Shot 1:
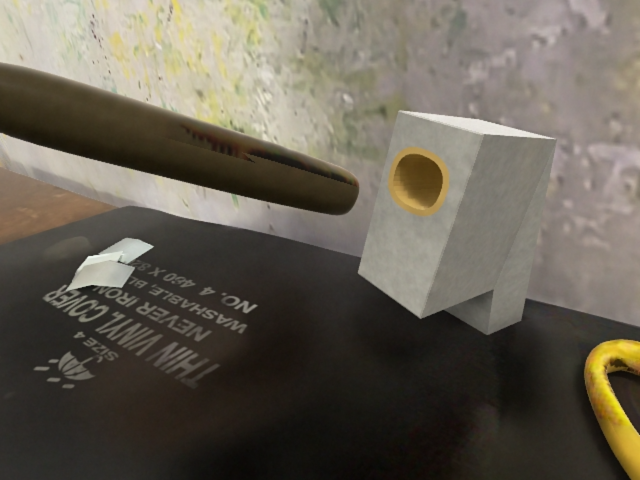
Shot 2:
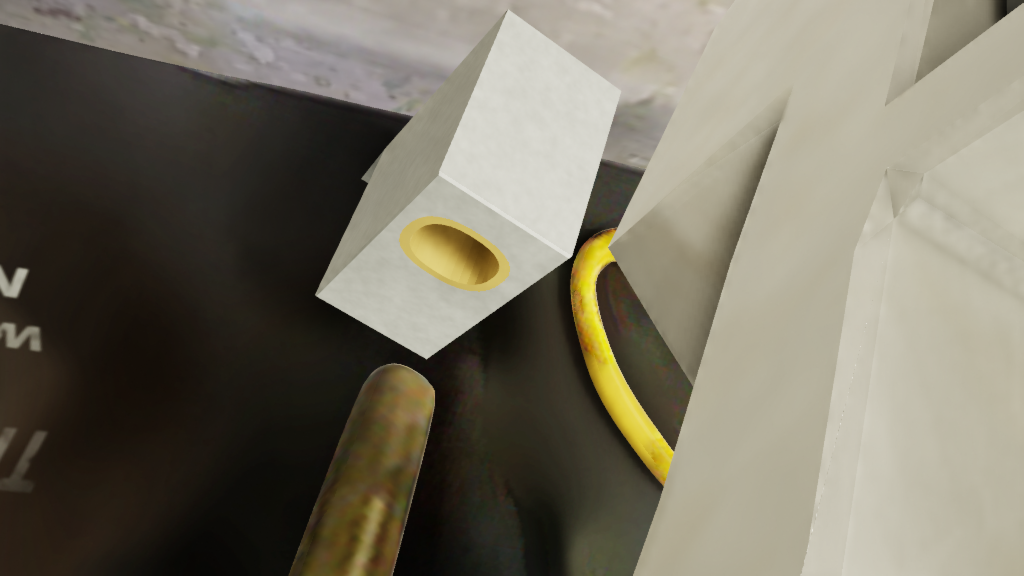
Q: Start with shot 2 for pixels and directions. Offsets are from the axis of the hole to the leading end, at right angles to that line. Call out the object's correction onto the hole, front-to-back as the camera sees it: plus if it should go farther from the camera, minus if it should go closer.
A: -1.9 mm
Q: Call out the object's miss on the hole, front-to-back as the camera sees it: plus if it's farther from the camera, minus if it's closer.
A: +1.9 mm
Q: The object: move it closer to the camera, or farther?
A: Closer
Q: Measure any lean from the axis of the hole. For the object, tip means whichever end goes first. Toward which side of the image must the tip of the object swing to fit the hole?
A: Right
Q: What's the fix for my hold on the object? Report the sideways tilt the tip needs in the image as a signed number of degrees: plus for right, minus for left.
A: 2.6°
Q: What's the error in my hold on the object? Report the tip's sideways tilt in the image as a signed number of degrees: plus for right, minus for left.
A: -2.6°
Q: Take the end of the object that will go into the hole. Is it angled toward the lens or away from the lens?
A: Away from the lens
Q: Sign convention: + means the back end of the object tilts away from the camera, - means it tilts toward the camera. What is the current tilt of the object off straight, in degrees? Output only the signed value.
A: -14.3
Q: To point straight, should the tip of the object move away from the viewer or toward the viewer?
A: toward
